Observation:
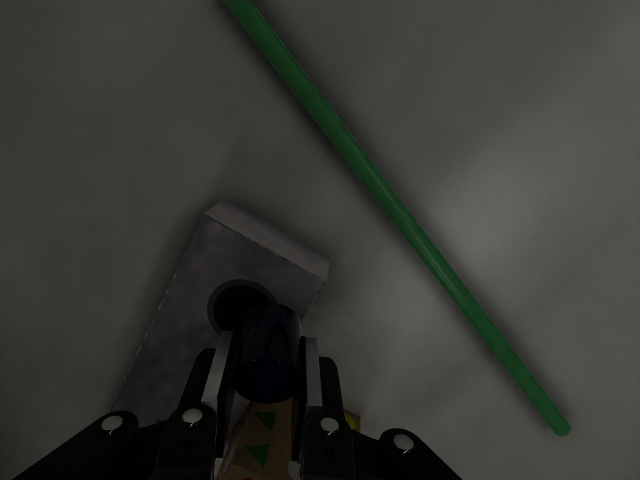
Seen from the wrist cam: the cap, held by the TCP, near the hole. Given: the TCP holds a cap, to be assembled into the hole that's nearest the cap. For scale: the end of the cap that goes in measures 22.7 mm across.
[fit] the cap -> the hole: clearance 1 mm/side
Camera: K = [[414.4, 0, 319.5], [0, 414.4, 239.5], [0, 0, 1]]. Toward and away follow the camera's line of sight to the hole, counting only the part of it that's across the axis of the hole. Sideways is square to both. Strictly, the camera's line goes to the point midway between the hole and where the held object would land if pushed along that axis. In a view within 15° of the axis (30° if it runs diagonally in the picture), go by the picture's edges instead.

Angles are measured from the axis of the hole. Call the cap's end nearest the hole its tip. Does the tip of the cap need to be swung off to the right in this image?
Yes.
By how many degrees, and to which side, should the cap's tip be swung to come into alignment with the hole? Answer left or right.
14 degrees, right
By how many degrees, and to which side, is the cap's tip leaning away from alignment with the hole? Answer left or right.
14 degrees, left
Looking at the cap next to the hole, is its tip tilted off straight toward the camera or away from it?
Its tip is tilted off toward the camera.
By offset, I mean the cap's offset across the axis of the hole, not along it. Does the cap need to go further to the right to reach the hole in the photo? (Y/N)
N
